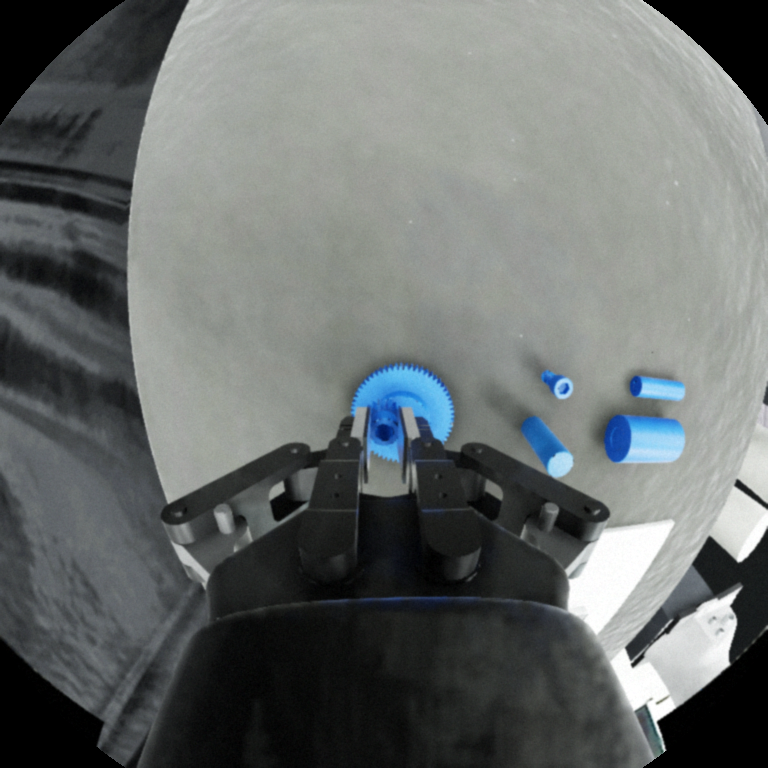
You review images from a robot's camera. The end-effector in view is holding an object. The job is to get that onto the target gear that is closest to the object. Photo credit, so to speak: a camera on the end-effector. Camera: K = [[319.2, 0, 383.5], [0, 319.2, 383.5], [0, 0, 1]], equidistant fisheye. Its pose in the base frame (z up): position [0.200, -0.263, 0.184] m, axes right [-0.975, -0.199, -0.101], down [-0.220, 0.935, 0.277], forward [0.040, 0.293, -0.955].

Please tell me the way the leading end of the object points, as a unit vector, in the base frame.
[0.13, 0.01, -0.99]
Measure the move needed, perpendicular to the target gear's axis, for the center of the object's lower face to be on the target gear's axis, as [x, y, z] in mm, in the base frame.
[-10.6, 3.2, 0.0]
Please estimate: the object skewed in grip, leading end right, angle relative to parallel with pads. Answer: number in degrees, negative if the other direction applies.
-0.8
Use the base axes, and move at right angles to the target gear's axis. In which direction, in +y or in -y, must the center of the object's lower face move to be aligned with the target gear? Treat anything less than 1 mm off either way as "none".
+y
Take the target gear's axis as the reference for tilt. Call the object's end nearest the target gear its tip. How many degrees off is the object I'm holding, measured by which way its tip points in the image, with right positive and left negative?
-7.3°
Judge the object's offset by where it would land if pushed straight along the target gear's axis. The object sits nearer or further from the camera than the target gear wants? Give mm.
Nearer, 3 mm.
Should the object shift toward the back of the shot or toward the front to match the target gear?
Toward the back
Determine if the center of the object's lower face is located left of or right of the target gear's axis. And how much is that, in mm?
Left, 10 mm
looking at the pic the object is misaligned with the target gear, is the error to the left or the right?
to the left
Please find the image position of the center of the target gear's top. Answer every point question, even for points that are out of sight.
[401, 424]
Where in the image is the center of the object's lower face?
[383, 416]
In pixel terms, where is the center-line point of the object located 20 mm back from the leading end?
[384, 432]
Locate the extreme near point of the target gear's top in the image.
[406, 396]
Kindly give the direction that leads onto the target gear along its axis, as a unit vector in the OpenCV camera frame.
[0.10, -0.28, 0.96]
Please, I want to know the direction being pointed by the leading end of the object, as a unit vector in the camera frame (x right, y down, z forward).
[-0.03, -0.29, 0.96]
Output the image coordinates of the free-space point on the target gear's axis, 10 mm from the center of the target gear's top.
[400, 431]
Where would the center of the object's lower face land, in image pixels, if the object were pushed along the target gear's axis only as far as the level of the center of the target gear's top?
[383, 414]
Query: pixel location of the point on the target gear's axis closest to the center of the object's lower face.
[400, 426]
